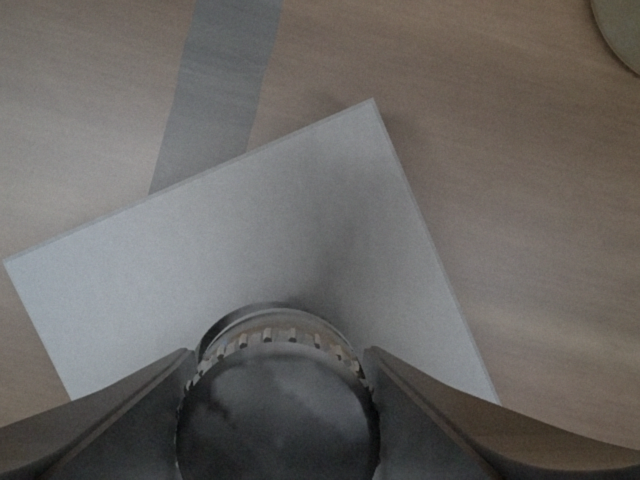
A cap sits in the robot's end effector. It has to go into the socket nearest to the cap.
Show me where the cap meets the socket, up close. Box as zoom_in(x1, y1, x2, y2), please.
zoom_in(80, 130, 430, 480)
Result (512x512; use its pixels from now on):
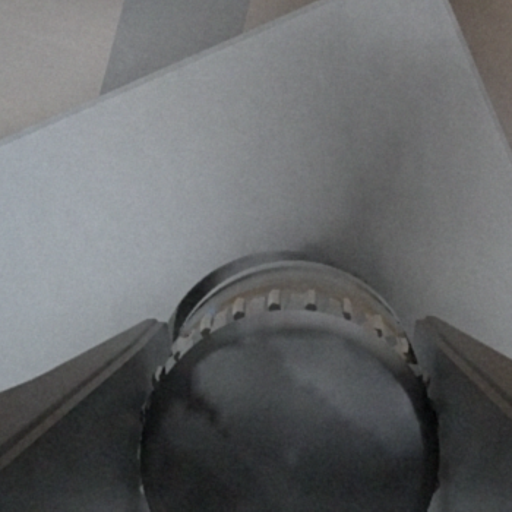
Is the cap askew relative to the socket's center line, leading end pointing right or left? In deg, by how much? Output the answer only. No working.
0°
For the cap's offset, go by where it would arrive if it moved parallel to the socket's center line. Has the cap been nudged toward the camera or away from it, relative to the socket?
Toward it
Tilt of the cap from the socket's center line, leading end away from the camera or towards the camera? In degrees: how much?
1° away
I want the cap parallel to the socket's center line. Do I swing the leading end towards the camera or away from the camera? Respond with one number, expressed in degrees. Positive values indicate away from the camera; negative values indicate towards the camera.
-1
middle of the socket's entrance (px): [282, 373]
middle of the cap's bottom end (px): [293, 379]
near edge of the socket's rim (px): [289, 250]
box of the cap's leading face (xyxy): [170, 259, 413, 496]
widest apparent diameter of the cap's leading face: 243 px
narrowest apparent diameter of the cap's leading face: 235 px
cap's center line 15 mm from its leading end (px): [291, 416]
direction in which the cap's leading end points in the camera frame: [-0.05, -0.08, 1.00]
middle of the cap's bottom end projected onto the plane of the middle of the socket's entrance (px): [294, 348]
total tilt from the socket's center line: 1°
